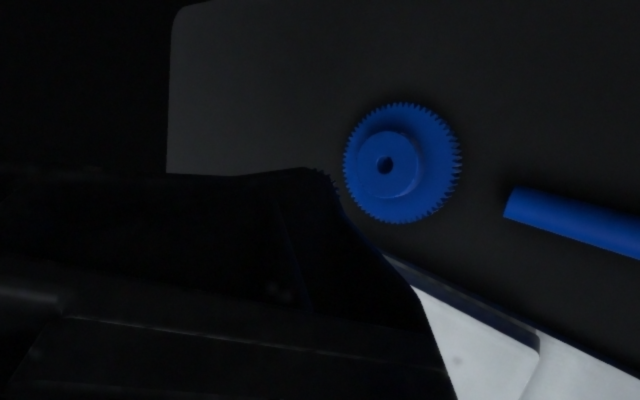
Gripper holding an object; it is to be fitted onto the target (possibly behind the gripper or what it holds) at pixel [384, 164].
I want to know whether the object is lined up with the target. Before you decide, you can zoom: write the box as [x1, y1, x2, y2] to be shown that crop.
[270, 90, 450, 270]
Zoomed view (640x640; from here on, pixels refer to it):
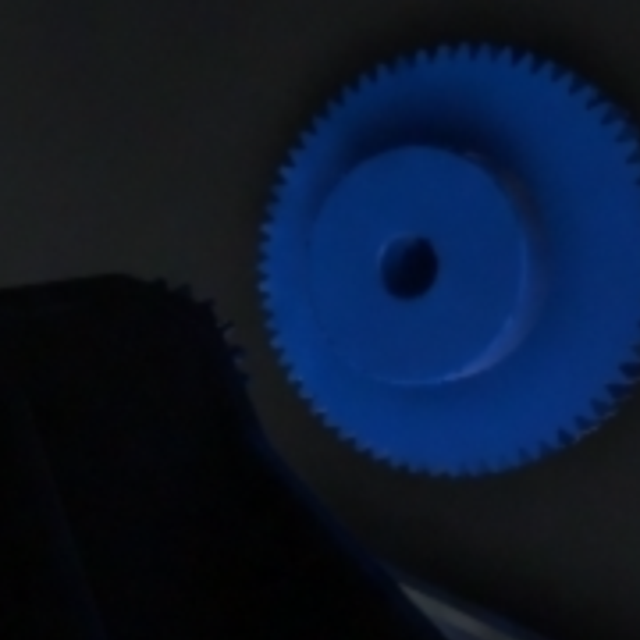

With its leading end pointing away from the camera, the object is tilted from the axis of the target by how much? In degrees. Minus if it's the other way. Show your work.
Leading end at [166, 369]
10 mm back along its center line: [123, 396]
If it were straight, that would be at [111, 376]
The difference has a component of 8.2 px towards the camera
At about 6.73 px/mm, that's 8.2 / 6.73 = 1.2 mm
Its back end leans asin(1.2 / 10) = 7° that way, so its leading end points away from the camera
Final answer: 7

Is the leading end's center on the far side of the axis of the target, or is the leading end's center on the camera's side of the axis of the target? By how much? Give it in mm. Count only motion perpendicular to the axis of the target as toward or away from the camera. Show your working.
Leading end at [166, 369], target at [406, 265]
Gap along the axis ≈ 38.0 mm
Pushed straight on, it lands at [324, 348]
Its miss has a component of 86.9 px away from the camera
Scale that way ≈ 6.26 px/mm
Offset = 86.9 / 6.26 = 13.9 mm
Final answer: far side, 13.9 mm

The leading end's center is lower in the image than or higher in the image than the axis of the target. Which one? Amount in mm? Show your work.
Leading end at [166, 369], target at [406, 265]
Gap along the axis ≈ 38.0 mm
Pushed straight on, it lands at [324, 348]
Its miss has a component of 77.2 px down in the image
Scale that way ≈ 6.96 px/mm
Offset = 77.2 / 6.96 = 11.1 mm
Final answer: lower, 11.1 mm
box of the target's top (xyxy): [303, 142, 525, 384]
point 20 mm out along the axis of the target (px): [336, 265]
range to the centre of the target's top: 15.2 cm
